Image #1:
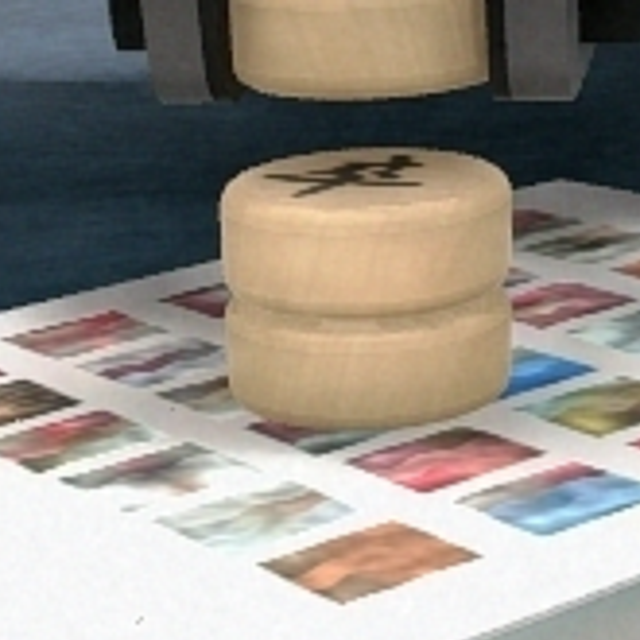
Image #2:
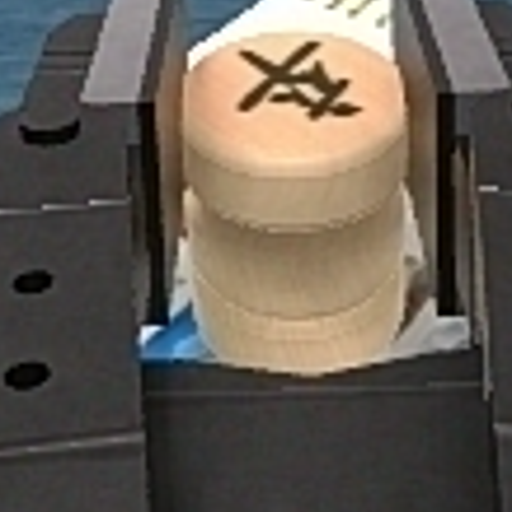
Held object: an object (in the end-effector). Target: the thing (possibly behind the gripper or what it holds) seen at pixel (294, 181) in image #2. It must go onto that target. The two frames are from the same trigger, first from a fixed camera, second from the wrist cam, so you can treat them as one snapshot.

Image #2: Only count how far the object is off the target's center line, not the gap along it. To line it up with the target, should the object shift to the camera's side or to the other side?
the other side
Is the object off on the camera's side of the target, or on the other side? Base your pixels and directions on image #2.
the camera's side
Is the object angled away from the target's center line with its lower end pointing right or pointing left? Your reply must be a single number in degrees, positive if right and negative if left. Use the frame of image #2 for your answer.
0
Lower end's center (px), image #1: (375, 74)
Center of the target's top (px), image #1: (363, 175)
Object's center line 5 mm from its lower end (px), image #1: (373, 17)
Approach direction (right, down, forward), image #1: [0.07, 0.92, 0.38]
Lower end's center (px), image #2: (294, 160)
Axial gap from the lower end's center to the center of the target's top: 7.7 mm
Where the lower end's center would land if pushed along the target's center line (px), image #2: (296, 216)
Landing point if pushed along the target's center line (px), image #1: (377, 160)
